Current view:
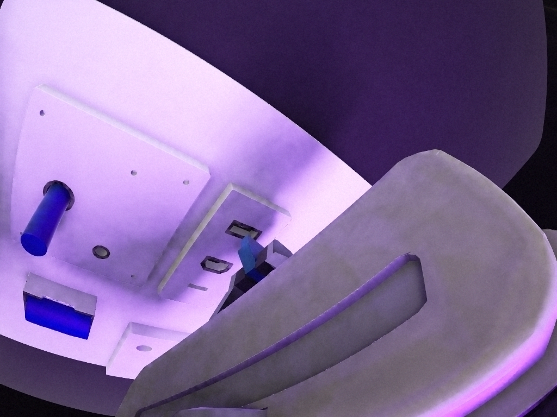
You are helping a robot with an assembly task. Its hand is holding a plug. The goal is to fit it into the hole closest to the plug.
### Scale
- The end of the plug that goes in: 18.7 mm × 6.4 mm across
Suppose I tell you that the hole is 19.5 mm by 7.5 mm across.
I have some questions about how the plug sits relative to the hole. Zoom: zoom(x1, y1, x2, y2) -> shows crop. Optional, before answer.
zoom(200, 200, 300, 300)
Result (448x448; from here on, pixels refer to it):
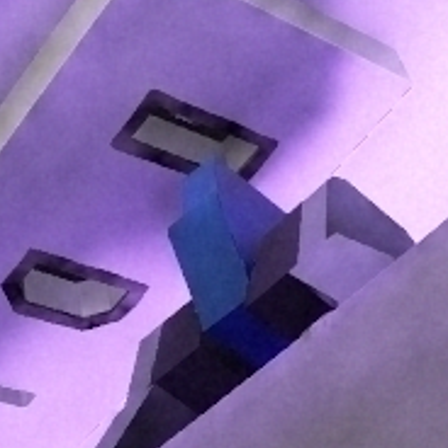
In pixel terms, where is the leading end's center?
(243, 204)
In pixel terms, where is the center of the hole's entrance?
(197, 144)
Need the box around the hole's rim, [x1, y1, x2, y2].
[129, 105, 262, 180]
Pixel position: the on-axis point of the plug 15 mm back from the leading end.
(250, 271)
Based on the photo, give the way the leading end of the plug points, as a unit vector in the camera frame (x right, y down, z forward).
[-0.13, -0.48, 0.87]
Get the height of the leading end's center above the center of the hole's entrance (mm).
12.4 mm
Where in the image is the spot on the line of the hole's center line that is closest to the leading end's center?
(214, 201)
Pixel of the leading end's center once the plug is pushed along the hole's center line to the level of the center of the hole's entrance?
(224, 147)
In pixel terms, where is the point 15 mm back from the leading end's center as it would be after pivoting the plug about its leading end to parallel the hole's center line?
(269, 281)
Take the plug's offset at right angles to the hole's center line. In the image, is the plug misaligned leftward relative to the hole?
No
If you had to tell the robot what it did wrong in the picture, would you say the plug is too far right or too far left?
I'd say it's too far right.
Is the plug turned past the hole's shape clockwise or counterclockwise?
clockwise
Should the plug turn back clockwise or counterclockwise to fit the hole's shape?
counterclockwise
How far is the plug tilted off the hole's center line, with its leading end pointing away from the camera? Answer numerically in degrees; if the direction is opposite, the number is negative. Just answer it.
10.9
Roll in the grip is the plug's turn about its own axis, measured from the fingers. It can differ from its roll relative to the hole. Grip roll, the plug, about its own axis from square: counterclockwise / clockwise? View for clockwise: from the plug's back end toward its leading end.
Clockwise
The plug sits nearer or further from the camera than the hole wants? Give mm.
Further, 2.4 mm.
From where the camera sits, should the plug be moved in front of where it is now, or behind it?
in front
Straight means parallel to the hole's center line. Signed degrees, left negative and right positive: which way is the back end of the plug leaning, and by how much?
-7.8°
